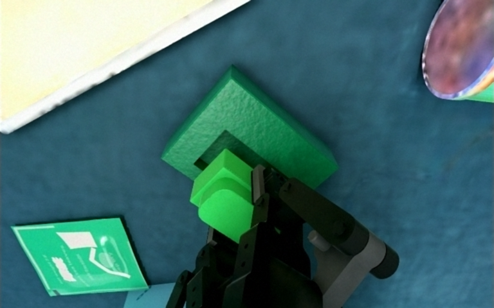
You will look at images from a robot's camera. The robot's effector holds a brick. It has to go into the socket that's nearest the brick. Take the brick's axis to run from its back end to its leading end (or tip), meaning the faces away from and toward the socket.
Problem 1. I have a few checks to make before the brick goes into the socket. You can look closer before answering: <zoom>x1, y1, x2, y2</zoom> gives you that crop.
<zoom>140, 70, 330, 260</zoom>
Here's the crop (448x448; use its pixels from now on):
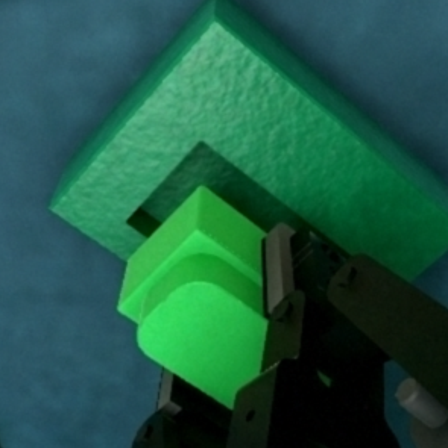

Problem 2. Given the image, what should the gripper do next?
Shift the brick 2.8 mm closer to the camera. Then slide it straight in.

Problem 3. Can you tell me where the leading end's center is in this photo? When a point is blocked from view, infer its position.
[251, 286]

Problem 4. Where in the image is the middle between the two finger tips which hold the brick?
[252, 305]

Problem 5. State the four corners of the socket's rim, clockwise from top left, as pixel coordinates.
[200, 139], [370, 269], [292, 339], [124, 222]

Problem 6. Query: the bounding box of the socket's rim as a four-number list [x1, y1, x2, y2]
[124, 139, 370, 339]

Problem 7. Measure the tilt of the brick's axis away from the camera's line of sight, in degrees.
36°

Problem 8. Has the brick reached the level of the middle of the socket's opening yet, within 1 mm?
no

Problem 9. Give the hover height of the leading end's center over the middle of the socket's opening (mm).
16.9 mm

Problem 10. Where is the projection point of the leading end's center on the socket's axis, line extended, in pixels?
[250, 278]

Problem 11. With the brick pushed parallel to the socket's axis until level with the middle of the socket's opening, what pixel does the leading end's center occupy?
[250, 254]
